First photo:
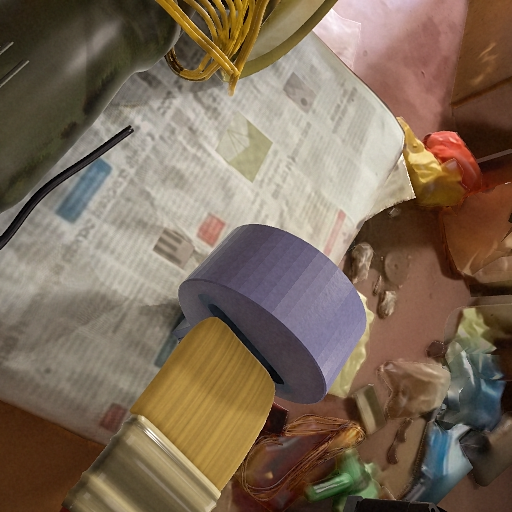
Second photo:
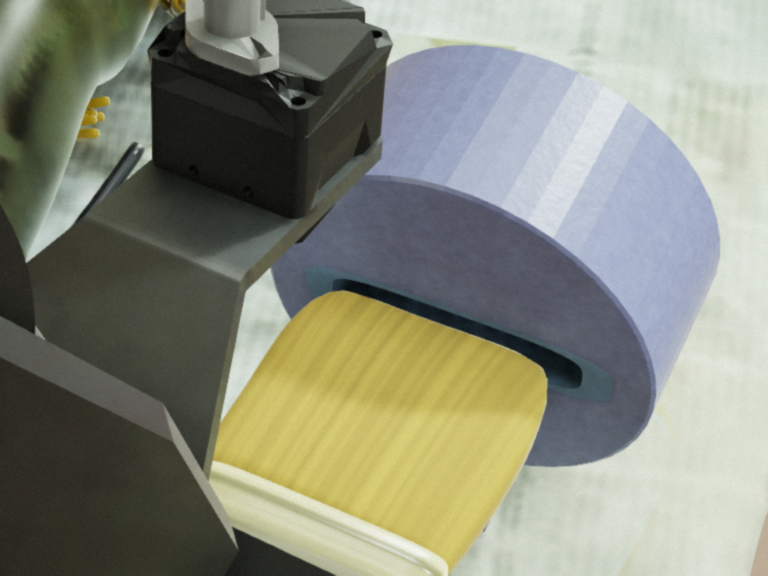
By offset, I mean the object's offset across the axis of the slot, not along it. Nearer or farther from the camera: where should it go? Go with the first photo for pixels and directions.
farther
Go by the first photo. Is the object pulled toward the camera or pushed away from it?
pulled
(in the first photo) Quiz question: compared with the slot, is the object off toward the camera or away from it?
Toward it
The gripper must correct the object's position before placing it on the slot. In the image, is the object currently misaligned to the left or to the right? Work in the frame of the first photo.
To the right
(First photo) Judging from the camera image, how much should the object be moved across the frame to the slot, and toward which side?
1.4 mm toward the left
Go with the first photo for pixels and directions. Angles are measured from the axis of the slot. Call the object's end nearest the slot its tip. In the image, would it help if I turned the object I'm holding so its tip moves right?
Yes
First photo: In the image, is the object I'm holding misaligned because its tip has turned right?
No
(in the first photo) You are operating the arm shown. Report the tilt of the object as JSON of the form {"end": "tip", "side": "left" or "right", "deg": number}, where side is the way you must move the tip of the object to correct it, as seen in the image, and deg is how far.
{"end": "tip", "side": "right", "deg": 2}
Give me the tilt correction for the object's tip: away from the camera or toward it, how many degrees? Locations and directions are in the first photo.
Toward the camera, 7°
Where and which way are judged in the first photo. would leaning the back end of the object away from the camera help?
yes
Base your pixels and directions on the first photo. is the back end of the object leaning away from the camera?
no
